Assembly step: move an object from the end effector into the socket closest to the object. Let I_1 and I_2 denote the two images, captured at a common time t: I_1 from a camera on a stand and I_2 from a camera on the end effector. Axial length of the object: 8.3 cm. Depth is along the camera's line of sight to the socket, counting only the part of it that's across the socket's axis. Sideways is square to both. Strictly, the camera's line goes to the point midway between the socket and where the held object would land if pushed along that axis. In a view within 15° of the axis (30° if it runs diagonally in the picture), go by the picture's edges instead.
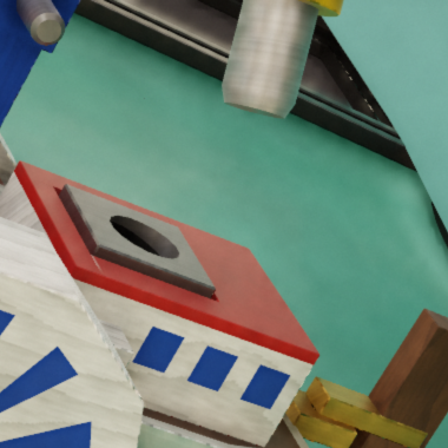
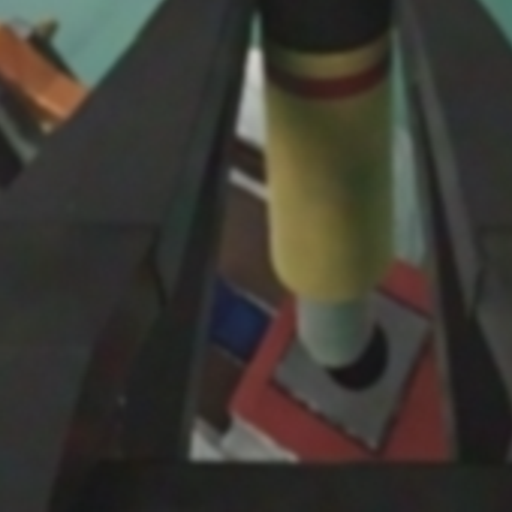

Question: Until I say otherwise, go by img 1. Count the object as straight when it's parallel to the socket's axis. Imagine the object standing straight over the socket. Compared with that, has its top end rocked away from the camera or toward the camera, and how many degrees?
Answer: Away from the camera, 17.9 degrees.

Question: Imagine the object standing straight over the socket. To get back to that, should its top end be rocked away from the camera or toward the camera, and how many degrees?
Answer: Toward the camera, 17.9 degrees.

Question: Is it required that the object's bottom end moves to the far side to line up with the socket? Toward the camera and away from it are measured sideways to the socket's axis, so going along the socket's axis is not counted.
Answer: Yes

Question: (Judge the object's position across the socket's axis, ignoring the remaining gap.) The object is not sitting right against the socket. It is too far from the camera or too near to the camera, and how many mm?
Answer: Too near to the camera, by 3.5 mm.

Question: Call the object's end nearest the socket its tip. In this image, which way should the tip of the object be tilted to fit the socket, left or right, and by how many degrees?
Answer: Left, 15.3 degrees

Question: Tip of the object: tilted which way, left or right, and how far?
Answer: 15.3° to the right
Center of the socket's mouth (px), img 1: (144, 237)
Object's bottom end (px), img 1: (254, 110)
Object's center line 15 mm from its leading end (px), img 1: (274, 32)
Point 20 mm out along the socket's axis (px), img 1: (195, 148)
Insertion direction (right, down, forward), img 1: [-0.50, 0.83, 0.25]
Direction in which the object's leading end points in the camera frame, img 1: [-0.24, 0.97, -0.03]
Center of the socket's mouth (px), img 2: (355, 351)
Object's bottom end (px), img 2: (336, 337)
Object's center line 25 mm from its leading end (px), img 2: (332, 232)
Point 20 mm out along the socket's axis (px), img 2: (343, 319)
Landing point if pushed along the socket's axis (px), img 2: (358, 389)
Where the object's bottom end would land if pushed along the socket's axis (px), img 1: (170, 257)
